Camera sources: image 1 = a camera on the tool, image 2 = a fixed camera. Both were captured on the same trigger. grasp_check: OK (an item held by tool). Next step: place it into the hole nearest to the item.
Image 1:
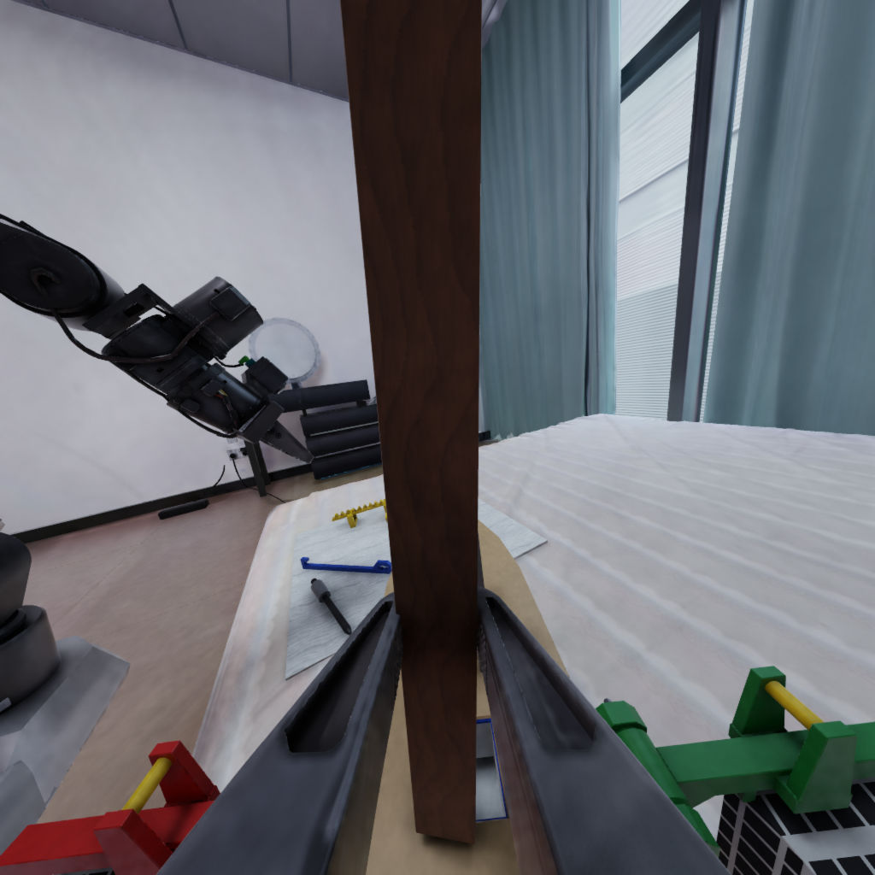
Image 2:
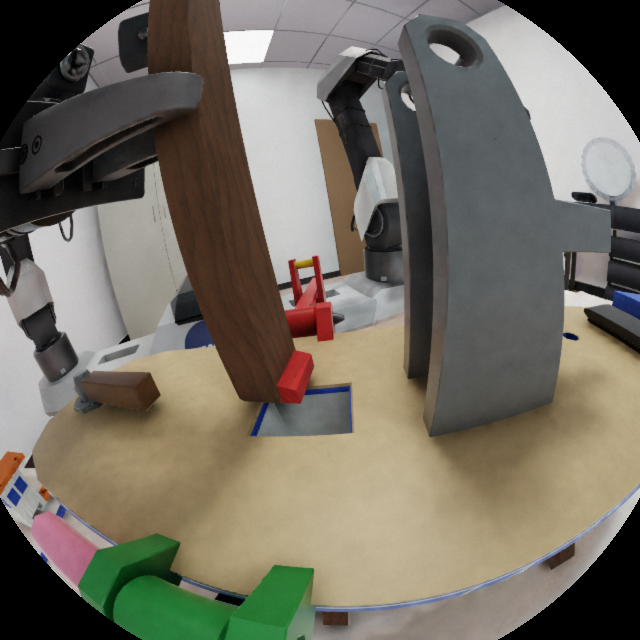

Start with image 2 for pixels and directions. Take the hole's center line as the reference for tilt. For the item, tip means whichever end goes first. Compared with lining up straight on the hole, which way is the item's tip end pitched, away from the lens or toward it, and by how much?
Away from the lens, 5°
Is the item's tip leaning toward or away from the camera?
It's leaning away from the camera.
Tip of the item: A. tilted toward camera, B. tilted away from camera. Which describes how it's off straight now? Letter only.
B
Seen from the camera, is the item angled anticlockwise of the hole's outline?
No
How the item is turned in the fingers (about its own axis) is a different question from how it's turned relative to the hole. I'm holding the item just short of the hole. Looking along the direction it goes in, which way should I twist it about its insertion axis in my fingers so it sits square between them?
Counterclockwise
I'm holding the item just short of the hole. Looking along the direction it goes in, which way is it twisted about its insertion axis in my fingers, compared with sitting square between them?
Clockwise
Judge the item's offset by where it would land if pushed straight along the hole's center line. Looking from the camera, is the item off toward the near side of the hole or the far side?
Far side
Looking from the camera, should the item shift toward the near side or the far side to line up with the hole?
Near side
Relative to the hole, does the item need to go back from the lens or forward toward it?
Forward toward the lens, 13.4 mm.
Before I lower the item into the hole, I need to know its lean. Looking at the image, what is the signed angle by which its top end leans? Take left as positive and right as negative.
3°
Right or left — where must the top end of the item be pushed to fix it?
It must be pushed to the right.
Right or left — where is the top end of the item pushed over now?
It is pushed over to the left.
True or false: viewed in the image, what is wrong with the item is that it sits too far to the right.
False
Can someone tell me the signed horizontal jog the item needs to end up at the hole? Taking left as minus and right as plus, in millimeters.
+5.4 mm
